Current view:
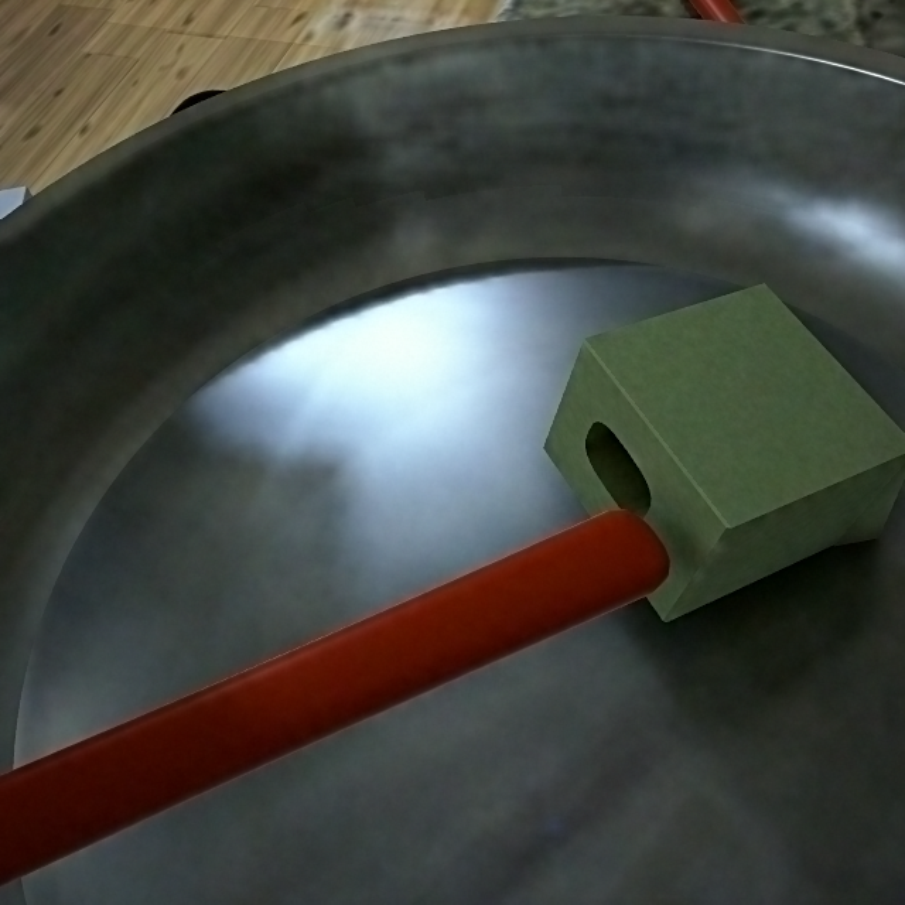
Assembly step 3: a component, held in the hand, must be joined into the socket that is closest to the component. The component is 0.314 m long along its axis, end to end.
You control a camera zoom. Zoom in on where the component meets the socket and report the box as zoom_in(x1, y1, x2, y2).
zoom_in(400, 310, 870, 780)
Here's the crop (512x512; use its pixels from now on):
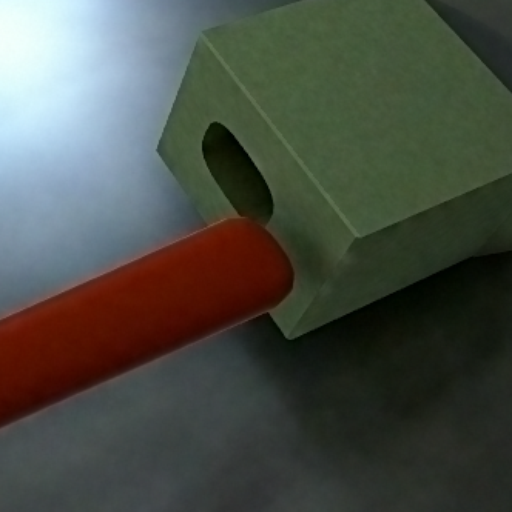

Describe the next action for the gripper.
Shift the component 14.5 mm up in the image and 10.9 mm away from the camera. Then slide it straight in.
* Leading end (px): x=276, y=251
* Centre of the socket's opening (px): x=236, y=175
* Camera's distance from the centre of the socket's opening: 19.7 cm
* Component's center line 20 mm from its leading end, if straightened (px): x=177, y=293
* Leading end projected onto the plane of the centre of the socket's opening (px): x=301, y=241
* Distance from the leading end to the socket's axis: 18.1 mm
